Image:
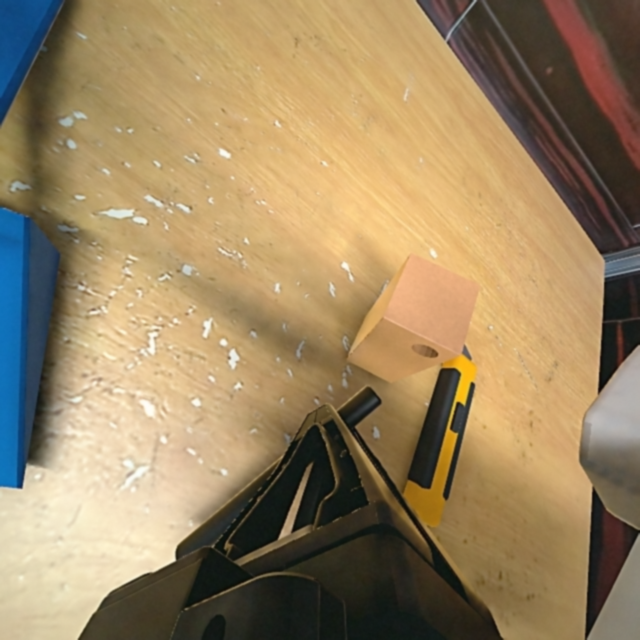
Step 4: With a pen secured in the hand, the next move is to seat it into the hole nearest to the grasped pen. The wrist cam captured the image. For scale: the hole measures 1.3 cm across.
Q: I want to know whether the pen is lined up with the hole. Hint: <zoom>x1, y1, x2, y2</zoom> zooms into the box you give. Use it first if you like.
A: <zoom>310, 320, 460, 470</zoom>
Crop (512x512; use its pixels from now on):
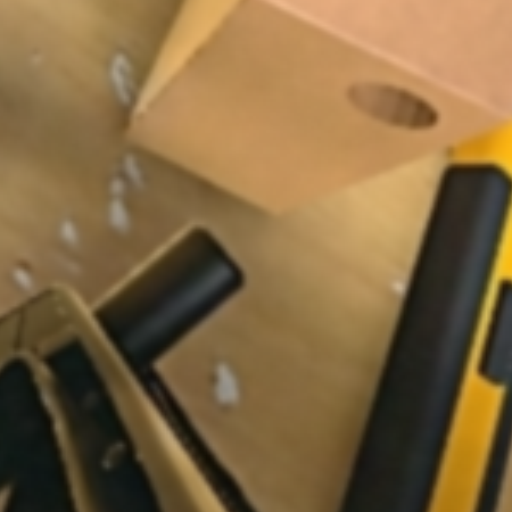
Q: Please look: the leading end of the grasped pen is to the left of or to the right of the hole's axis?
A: Left
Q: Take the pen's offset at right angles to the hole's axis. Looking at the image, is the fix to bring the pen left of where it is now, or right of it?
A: The fix is to bring it right.
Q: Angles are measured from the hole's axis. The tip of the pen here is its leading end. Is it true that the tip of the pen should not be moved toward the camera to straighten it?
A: Yes
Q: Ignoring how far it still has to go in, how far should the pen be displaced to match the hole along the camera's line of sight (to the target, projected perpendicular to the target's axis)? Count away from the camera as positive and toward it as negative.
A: -3.2 mm
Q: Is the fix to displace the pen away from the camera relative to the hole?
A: No
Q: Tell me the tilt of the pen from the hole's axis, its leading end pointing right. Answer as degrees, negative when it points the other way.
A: 28
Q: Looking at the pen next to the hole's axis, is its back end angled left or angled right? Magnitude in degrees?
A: 28° left
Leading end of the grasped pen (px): [224, 249]
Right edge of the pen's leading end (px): [250, 281]
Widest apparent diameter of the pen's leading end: 81 px
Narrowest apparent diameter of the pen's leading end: 1 px
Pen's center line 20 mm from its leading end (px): [115, 341]
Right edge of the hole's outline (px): [437, 122]
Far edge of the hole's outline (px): [382, 122]
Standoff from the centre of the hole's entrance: 28.5 mm
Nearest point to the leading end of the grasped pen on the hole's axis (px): [329, 289]
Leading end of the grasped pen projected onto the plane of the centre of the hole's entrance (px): [291, 79]
